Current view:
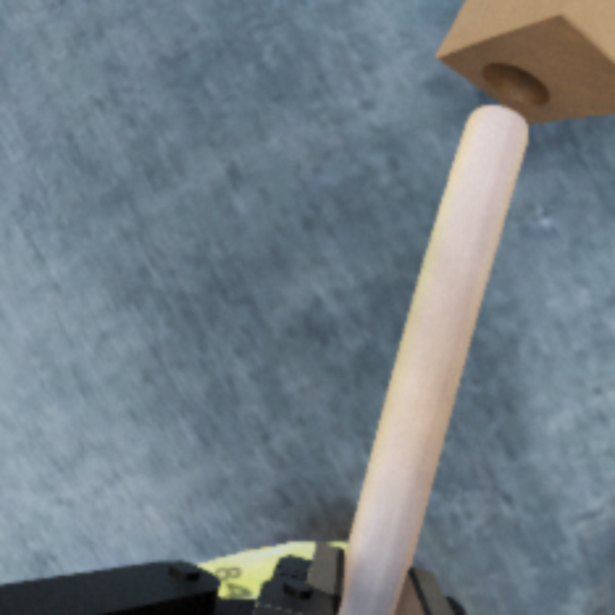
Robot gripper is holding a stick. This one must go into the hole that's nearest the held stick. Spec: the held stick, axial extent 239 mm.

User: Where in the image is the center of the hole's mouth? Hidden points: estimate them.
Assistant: [516, 84]
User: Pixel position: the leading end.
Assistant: [501, 115]
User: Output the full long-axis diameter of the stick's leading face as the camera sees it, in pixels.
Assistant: 54
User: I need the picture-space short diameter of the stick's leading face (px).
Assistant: 25
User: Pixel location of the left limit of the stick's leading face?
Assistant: [476, 107]
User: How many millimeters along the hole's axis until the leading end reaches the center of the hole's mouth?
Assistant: 8.2 mm
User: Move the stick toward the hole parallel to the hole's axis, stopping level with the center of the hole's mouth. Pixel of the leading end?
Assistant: [514, 90]
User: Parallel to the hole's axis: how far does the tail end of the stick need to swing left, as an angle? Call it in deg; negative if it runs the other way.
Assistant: 8
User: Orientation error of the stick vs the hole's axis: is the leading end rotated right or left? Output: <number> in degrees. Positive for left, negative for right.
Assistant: 8
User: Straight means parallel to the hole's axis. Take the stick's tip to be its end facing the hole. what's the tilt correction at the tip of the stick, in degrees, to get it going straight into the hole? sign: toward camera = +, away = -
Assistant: +6°
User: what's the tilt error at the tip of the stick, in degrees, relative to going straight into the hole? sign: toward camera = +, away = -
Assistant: -6°
